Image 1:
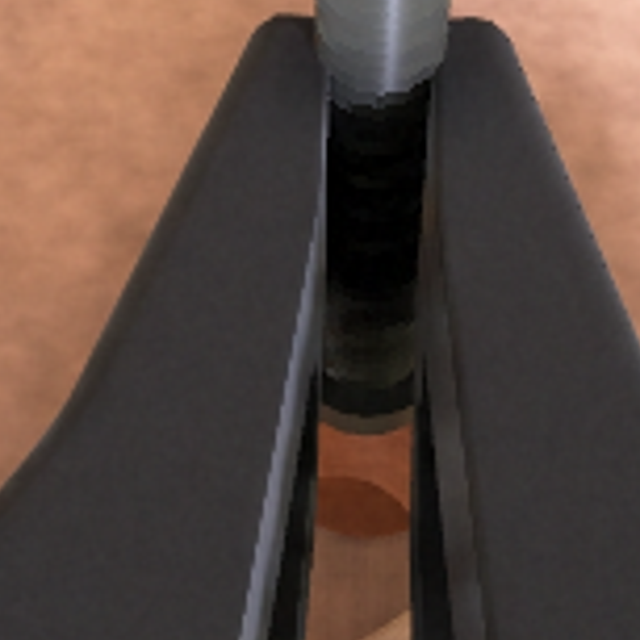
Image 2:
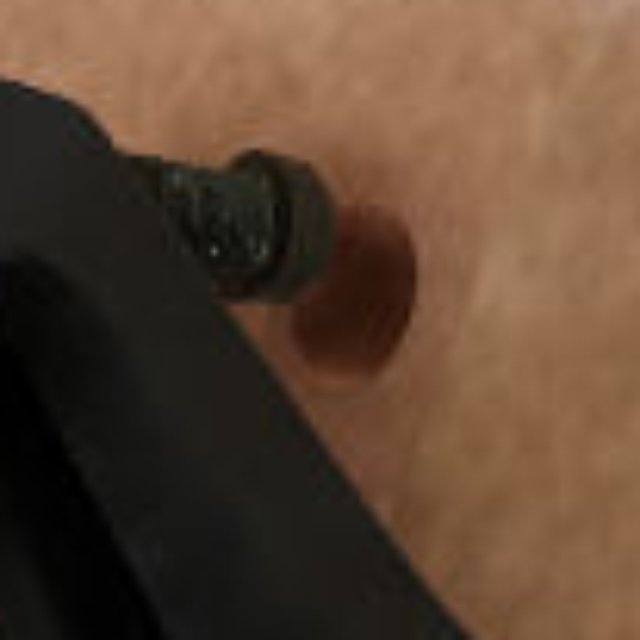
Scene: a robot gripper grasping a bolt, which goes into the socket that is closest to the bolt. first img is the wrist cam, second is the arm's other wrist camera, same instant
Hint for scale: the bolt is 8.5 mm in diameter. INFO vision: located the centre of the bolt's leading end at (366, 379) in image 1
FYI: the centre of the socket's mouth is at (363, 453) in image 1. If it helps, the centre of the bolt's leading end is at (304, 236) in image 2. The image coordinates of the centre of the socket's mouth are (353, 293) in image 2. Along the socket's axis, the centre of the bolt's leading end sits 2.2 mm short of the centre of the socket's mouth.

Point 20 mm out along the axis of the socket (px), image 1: (406, 279)
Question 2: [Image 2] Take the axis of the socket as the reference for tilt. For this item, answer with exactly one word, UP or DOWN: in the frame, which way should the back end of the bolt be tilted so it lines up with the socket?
UP
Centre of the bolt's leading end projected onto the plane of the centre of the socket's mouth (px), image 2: (334, 243)
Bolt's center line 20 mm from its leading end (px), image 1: (374, 196)
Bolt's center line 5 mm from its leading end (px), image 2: (231, 223)
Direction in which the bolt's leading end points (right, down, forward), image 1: [0.01, 0.43, 0.90]
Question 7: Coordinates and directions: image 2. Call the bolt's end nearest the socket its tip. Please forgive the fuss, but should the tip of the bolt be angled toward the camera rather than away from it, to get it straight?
No
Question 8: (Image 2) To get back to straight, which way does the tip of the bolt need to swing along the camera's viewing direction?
Away from the camera
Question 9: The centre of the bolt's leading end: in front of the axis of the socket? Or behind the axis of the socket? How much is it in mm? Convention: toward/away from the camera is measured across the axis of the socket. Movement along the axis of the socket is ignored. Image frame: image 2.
3 mm behind
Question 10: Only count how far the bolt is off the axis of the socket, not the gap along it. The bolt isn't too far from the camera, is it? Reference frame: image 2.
Yes, it is.
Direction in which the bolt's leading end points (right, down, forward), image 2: [0.83, 0.16, 0.53]
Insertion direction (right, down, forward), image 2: [0.79, 0.22, 0.57]
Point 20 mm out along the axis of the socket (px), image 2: (64, 221)
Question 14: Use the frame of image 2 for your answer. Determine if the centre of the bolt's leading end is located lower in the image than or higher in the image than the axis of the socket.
Higher
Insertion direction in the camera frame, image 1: [-0.08, 0.44, 0.90]
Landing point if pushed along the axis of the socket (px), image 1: (362, 397)
